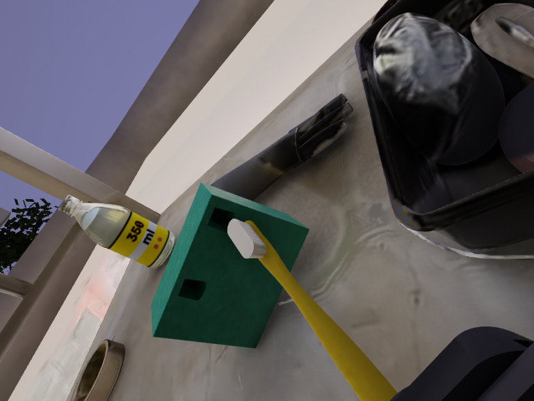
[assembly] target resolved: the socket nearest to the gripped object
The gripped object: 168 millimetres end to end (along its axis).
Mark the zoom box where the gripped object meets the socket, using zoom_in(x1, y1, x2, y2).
zoom_in(190, 170, 290, 270)
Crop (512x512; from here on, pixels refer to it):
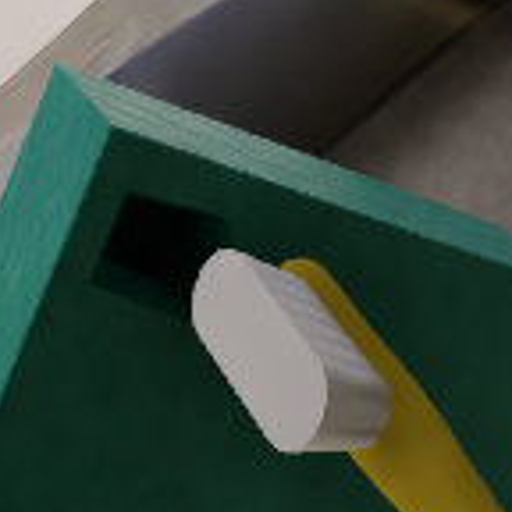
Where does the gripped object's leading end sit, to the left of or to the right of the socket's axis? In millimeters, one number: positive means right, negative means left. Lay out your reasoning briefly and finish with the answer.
Leading end at [246, 276], socket at [166, 256]
Gap along the axis ≈ 17.4 mm
Pushed straight in, it lands at [206, 231]
Its miss has a component of 41.5 px right
Scale that way ≈ 7.77 px/mm
Offset = 41.5 / 7.77 = 5.3 mm
Final answer: 5.3
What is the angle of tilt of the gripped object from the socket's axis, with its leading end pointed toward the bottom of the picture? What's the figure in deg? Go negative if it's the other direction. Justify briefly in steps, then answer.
Leading end at [246, 276]
30 mm back along its center line: [366, 438]
If it were straight, that would be at [333, 374]
The difference has a component of 76.0 px toward the bottom of the picture
At about 9.07 px/mm, that's 76.0 / 9.07 = 8.4 mm
Its rear end leans asin(8.4 / 30) = 16° that way, so its leading end points toward the top of the picture
Final answer: -16
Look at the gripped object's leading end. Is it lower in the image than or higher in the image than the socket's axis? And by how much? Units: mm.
2.6 mm higher
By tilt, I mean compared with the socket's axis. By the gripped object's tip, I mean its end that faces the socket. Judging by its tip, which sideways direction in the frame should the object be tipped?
Right
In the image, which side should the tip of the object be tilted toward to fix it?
Right
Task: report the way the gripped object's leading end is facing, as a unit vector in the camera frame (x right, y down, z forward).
[-0.48, -0.50, 0.72]
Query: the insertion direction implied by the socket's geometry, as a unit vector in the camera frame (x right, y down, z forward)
[-0.37, -0.25, 0.89]
